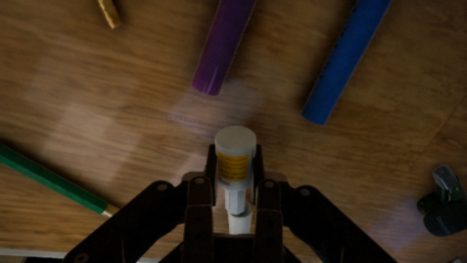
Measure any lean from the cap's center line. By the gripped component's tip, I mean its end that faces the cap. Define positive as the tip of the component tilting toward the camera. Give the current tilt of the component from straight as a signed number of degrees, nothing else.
-4.7

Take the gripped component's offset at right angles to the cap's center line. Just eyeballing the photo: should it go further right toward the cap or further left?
It should go further right.

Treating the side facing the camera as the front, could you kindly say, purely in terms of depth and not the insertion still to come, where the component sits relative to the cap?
In front of it
